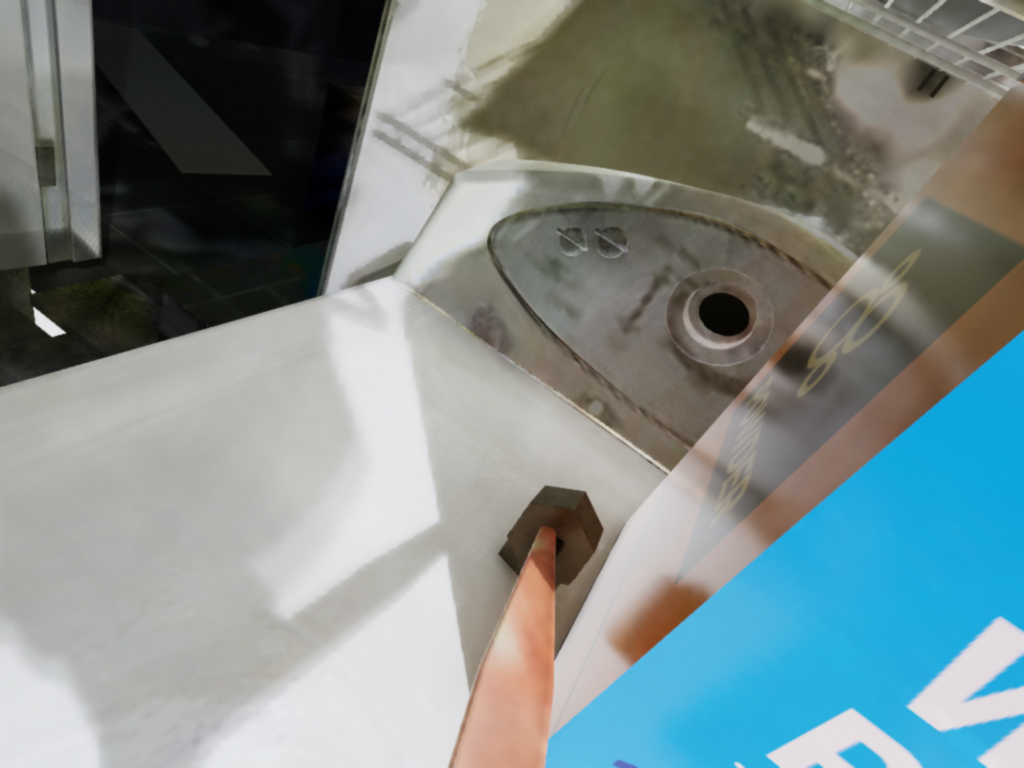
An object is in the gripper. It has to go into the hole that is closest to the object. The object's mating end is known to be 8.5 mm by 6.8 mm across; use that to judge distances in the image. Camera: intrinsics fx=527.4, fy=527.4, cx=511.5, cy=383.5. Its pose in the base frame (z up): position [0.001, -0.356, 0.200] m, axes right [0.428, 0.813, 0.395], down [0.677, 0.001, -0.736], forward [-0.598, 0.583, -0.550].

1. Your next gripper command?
Swing the object's back end 8° left and 3° toward the top of the picture, pivoting on its leading end. Roll it 15° clockwise, as seen from its back end. Move the object 5.0 mm toward the bottom of the picture. Then push it straight in.
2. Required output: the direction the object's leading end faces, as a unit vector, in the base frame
[-0.62, 0.70, -0.37]
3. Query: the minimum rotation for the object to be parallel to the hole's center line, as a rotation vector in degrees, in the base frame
[4, -1, -8]
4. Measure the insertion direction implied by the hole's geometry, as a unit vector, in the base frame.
[-0.50, 0.80, -0.34]
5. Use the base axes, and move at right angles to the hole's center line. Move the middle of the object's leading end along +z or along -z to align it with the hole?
-z
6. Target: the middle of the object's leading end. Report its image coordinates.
[546, 533]
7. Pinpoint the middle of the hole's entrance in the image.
[549, 544]
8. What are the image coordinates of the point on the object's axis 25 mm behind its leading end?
[539, 565]
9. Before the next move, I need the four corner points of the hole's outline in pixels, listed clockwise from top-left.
[544, 527], [566, 544], [554, 561], [532, 544]
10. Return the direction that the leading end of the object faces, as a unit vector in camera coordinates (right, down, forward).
[0.16, -0.14, 0.98]
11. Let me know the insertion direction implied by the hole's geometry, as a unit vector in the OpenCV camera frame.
[0.30, -0.09, 0.95]
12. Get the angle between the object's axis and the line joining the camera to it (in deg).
25
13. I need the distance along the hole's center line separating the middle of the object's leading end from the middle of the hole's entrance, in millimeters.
2.3
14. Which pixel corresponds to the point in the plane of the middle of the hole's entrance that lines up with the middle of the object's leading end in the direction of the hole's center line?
[548, 531]
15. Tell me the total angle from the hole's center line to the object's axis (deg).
9
